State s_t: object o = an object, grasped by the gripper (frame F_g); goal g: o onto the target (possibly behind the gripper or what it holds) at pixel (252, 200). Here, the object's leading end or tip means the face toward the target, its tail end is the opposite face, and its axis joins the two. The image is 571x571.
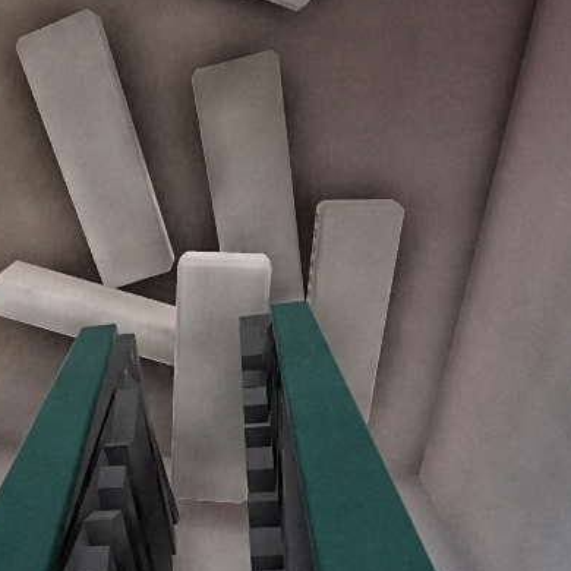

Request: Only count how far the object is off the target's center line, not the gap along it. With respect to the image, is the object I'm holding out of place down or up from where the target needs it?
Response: down
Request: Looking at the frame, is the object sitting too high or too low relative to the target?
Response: Too low
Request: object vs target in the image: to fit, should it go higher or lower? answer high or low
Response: high
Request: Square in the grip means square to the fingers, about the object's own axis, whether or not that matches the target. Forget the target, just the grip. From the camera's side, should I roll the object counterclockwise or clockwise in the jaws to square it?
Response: counterclockwise
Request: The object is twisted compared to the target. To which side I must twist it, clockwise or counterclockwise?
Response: Counterclockwise
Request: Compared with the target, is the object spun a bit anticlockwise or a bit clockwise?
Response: clockwise
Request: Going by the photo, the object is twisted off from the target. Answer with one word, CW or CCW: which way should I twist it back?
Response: CCW
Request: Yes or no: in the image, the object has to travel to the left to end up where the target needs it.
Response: No
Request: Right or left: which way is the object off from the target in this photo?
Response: It's off to the left.
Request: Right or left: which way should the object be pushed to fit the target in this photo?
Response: It should be pushed to the right.
